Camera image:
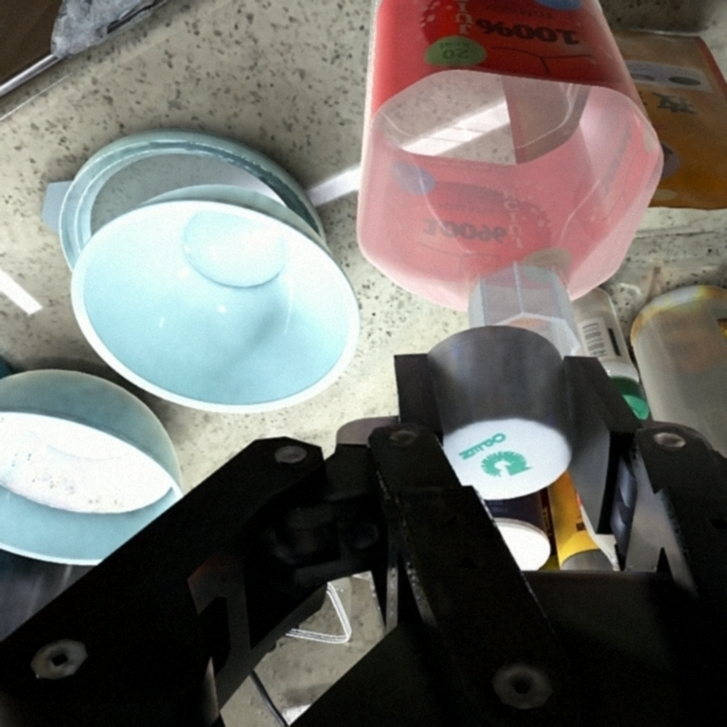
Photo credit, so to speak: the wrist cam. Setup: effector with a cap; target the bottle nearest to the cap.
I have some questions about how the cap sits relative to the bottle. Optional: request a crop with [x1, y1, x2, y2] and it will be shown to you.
[230, 130, 650, 550]
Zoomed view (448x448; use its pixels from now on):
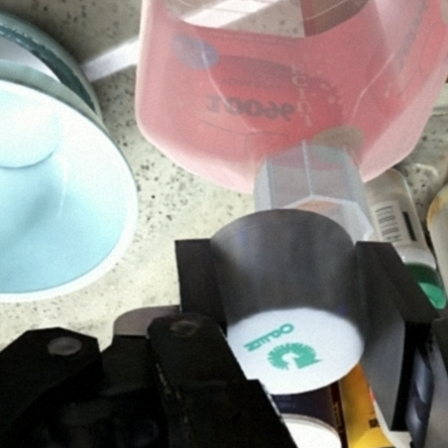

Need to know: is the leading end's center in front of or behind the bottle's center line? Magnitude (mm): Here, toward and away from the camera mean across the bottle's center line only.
In front, 16.9 mm

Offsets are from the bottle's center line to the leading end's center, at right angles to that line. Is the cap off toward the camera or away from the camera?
toward the camera

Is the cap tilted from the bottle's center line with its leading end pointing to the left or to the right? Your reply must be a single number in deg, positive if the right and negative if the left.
-1

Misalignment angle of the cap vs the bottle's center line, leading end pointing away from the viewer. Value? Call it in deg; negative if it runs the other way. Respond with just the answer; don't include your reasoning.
-1

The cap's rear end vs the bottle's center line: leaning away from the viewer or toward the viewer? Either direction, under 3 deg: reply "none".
none

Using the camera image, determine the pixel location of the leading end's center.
(276, 262)

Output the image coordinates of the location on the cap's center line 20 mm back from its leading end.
(286, 339)

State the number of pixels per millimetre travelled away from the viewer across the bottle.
2.9

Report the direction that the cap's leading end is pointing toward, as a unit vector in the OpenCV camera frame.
[0.01, -0.73, 0.68]

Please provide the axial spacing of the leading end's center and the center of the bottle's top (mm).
22.5 mm

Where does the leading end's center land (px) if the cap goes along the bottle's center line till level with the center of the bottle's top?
(268, 190)

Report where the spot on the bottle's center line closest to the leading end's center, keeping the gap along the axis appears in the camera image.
(326, 307)

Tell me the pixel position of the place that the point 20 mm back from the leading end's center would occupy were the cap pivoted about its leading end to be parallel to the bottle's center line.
(284, 338)
